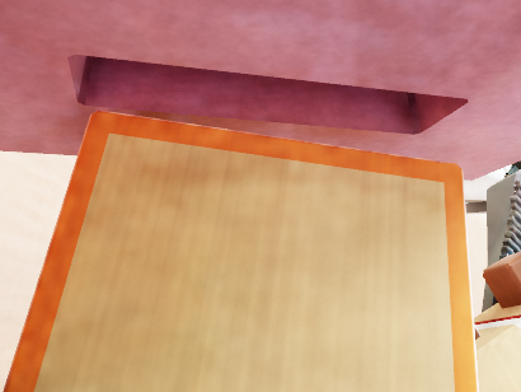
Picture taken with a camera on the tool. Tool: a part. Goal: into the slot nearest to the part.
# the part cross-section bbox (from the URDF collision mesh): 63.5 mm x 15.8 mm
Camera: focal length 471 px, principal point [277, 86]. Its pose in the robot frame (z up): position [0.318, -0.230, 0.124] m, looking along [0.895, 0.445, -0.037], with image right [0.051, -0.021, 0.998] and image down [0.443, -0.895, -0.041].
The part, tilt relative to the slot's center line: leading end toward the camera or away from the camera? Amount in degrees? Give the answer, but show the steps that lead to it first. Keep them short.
If it were straight, the part would be seen about 71° from end-on
It's seen about 71° from end-on
Its rear end leans 71 - 71 = 0°
=> 0°
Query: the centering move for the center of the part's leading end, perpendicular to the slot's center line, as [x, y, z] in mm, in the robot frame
[-8.2, 0.0, 0.6]
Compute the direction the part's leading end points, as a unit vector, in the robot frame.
[0.02, 0.99, 0.13]
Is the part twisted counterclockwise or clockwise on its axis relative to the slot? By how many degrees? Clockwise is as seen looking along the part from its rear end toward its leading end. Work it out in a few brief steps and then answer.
Across its leading end, its midline runs from [100, 124] to [444, 175]
Matched to the slot, that would run from [97, 114] to [432, 181]
So it's rolled about 9° counterclockwise
=> 9° counterclockwise
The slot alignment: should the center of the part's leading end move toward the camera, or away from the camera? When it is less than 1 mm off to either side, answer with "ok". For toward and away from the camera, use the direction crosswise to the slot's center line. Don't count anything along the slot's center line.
Toward
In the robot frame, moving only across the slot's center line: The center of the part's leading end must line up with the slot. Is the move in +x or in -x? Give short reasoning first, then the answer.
Move right ≈ 0.2 mm, along [0.04, 0.00, 1.00]
Move away from the camera ≈ -8.2 mm, along [1.00, 0.00, -0.04]
x: 0.2 × 0.04 + -8.2 × 1.0 = -8.2 mm
=> -x
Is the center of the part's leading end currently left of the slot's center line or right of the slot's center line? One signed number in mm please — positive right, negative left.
-0.2
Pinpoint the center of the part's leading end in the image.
[276, 150]
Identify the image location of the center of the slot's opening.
[277, 102]
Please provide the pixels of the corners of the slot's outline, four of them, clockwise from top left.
[66, 53], [472, 99], [418, 134], [78, 104]
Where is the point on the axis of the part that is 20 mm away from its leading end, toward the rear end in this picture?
[263, 266]
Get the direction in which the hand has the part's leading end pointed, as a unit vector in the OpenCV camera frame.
[0.11, -0.88, 0.45]
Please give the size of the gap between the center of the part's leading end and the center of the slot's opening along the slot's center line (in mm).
5.9
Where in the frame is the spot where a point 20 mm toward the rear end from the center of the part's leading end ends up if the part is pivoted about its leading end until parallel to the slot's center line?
[279, 267]
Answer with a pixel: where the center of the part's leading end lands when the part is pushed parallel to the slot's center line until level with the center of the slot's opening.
[276, 120]
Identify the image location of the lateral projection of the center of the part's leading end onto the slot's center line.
[277, 134]
